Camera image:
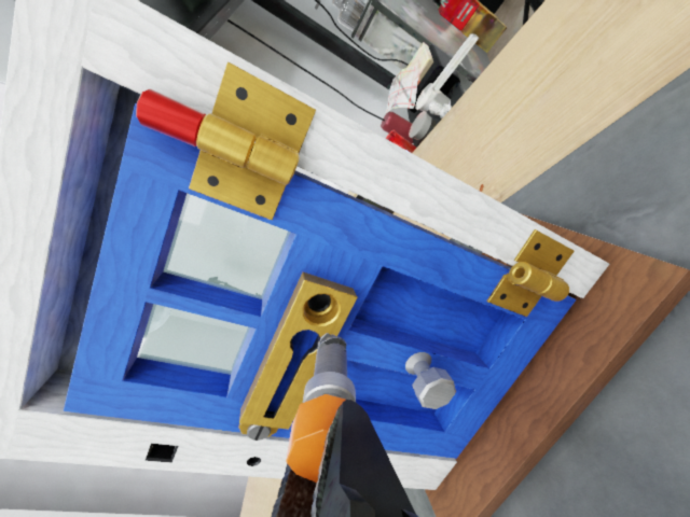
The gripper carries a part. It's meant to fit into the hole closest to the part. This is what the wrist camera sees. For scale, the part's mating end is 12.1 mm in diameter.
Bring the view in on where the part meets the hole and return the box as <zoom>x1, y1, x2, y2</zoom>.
<zoom>250, 260, 410, 420</zoom>
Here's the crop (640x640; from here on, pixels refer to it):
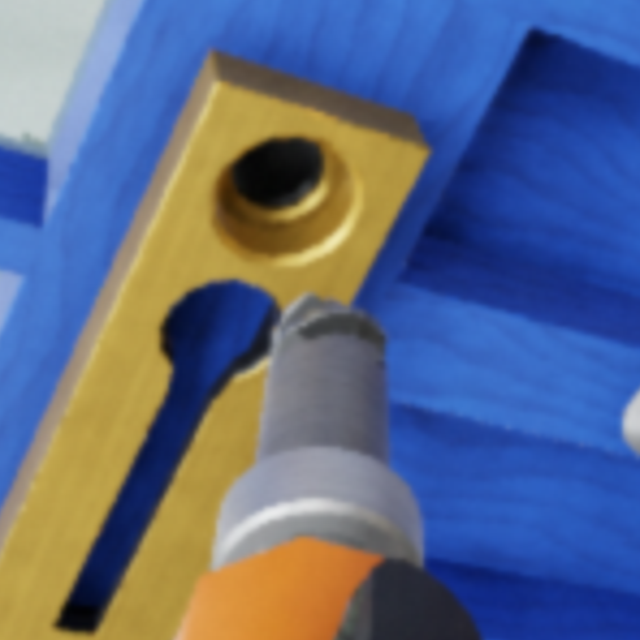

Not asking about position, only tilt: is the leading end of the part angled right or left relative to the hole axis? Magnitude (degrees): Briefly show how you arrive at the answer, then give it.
Leading end at [330, 305]
30 mm back along its center line: [321, 512]
If it were straight, that would be at [392, 518]
The difference has a component of 67.1 px left
At about 11.84 px/mm, that's 67.1 / 11.84 = 5.7 mm
Its rear end leans asin(5.7 / 30) = 11° that way, so its leading end points right
Final answer: Right, 11°

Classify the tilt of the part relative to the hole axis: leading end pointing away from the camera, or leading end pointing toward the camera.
Away

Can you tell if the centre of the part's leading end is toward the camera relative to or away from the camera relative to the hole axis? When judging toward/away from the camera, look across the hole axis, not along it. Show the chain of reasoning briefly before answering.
Leading end at [330, 305], hole at [286, 200]
Gap along the axis ≈ 25.1 mm
Pushed straight in, it lands at [295, 185]
Its miss has a component of 12.1 px toward the camera
Scale that way ≈ 6.61 px/mm
Offset = 12.1 / 6.61 = 1.8 mm
Final answer: Toward
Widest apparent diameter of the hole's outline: 140 px
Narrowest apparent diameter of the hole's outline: 116 px
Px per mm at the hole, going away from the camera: 6.6
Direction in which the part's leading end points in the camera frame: [-0.01, -0.34, 0.94]
